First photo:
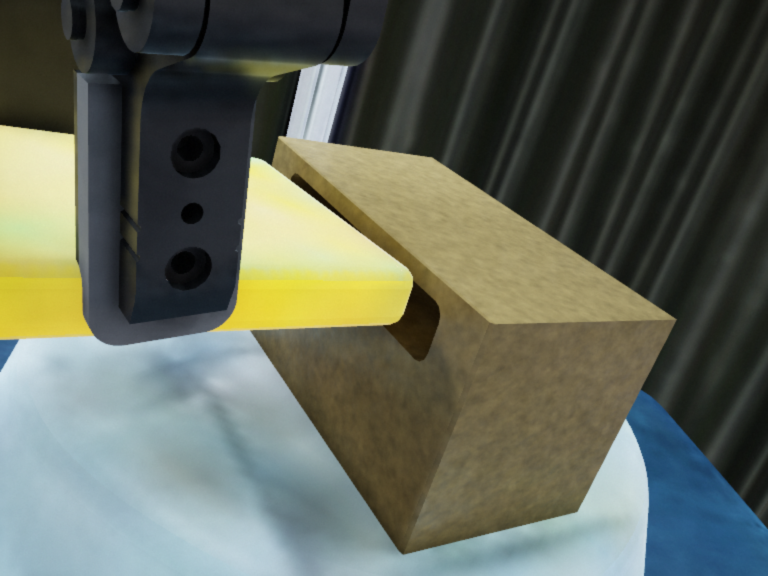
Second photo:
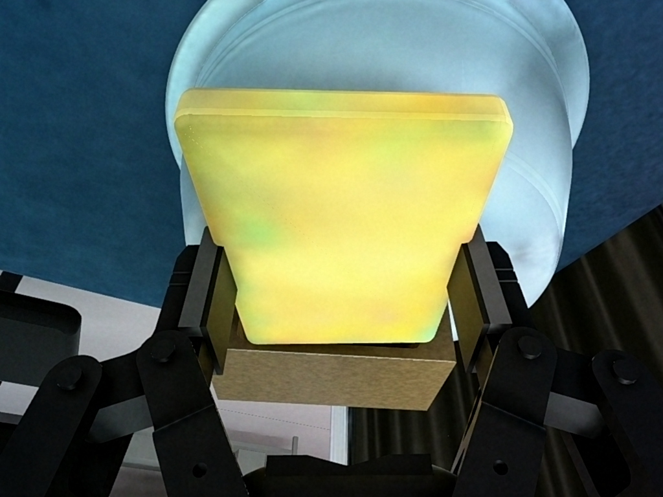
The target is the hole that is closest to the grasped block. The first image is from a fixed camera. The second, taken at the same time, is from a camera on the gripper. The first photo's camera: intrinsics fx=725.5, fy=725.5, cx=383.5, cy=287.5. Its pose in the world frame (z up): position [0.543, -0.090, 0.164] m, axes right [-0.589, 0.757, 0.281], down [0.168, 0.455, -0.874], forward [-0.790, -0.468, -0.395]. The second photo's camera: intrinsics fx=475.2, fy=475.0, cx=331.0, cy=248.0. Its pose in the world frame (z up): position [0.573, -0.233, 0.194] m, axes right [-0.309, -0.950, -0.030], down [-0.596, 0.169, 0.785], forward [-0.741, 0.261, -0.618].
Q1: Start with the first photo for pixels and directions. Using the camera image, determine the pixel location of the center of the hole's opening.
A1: [348, 254]
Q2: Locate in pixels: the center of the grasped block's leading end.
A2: [326, 231]
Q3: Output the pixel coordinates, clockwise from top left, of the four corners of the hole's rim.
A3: [292, 169], [444, 308], [422, 367], [281, 216]
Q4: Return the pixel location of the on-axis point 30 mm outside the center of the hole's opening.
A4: [225, 249]
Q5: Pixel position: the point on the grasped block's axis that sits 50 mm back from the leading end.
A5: [102, 216]
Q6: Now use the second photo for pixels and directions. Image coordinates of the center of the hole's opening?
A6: [329, 328]
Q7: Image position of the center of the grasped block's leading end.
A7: [339, 331]
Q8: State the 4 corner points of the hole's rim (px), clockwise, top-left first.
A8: [240, 308], [418, 318], [421, 349], [235, 338]
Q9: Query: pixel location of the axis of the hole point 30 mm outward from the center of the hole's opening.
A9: [334, 286]
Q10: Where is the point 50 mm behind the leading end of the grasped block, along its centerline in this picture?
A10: [342, 255]
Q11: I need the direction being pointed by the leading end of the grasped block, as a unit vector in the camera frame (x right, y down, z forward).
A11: [0.00, 0.60, 0.80]
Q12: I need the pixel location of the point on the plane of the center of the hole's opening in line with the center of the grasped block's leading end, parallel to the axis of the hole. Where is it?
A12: [339, 337]
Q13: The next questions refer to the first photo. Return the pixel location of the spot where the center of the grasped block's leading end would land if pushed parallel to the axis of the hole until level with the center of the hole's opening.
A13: [345, 232]
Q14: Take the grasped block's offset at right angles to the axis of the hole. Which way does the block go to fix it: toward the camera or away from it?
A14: Toward the camera, 1.9 mm.
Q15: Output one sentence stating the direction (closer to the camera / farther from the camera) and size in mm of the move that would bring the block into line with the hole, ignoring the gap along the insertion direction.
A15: Move it 1.9 mm closer to the camera.
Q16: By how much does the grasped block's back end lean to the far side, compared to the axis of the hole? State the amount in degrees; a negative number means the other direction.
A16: -4
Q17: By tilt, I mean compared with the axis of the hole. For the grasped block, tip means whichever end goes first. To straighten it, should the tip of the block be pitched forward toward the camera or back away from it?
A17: The tip should be pitched forward toward the camera.
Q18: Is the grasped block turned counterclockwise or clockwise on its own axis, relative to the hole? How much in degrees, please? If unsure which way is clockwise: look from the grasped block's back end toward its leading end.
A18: counterclockwise, 2°
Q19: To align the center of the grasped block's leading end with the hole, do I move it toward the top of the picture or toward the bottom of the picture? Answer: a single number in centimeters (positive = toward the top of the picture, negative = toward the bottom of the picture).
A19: -0.51
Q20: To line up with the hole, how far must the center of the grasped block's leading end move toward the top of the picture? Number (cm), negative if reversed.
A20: -0.51
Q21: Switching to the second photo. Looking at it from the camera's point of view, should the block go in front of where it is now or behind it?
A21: behind
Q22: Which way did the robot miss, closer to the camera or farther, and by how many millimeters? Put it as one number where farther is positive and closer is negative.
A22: -3.4 mm
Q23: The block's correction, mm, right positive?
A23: -4.2 mm
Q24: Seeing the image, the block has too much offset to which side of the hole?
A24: The right
